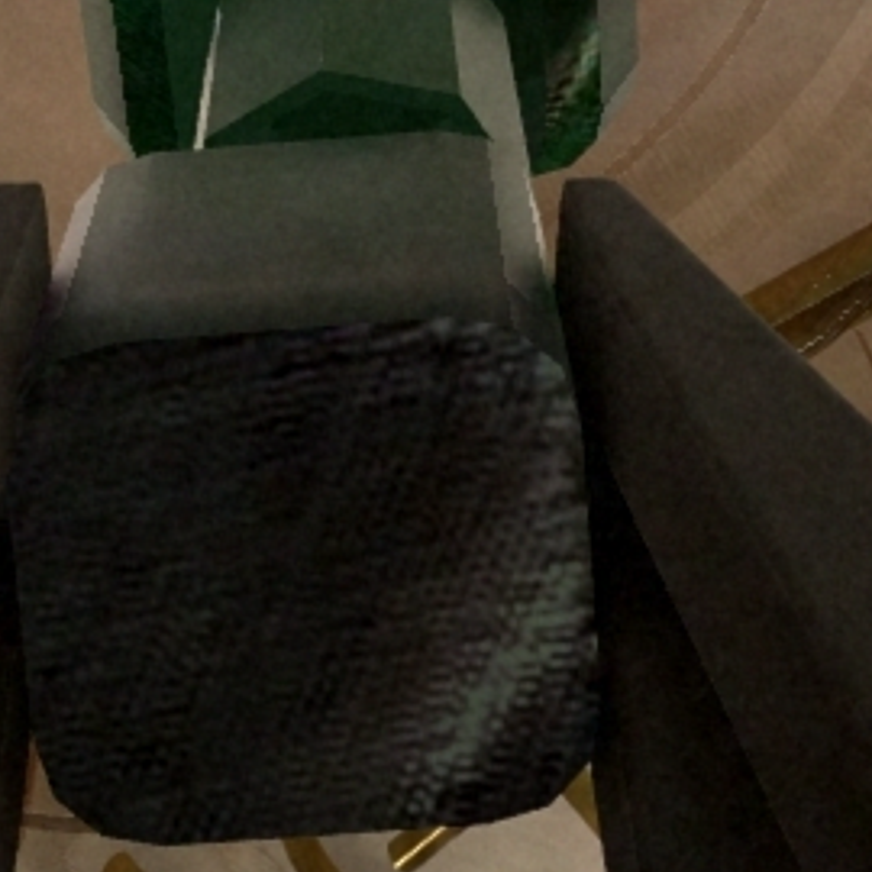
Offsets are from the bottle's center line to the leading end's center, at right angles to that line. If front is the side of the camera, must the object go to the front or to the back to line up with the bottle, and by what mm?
To the front, 6 mm.
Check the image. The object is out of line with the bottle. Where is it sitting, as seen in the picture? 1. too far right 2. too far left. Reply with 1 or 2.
2
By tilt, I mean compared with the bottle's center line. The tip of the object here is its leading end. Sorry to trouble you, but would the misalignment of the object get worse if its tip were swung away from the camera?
Yes
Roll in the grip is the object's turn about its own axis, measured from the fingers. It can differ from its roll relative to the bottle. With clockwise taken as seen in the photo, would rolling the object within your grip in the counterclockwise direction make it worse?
Yes
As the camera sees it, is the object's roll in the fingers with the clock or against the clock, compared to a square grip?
against the clock
